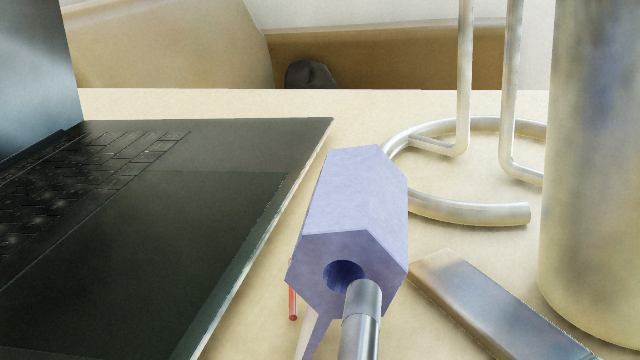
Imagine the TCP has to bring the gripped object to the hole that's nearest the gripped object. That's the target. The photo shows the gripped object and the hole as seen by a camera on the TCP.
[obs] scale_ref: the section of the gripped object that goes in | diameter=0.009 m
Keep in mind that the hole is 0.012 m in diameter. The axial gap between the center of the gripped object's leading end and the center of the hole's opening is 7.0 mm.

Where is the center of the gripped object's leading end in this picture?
(364, 291)
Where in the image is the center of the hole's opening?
(344, 277)
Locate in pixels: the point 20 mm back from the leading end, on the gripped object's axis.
(358, 342)
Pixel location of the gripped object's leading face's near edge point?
(366, 276)
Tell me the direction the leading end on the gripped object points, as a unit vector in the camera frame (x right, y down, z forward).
[0.14, -0.38, 0.92]
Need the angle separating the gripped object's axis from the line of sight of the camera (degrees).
34.8°
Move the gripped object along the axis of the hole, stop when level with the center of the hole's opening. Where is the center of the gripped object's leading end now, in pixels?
(366, 274)
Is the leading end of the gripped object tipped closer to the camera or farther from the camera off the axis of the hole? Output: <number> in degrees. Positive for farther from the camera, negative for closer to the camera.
5.5
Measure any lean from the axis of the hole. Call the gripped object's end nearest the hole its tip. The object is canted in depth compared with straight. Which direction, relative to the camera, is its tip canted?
Away from the camera
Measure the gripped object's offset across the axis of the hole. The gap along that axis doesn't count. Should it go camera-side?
No.
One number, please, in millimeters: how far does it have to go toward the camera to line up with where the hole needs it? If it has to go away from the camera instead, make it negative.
-2.1 mm
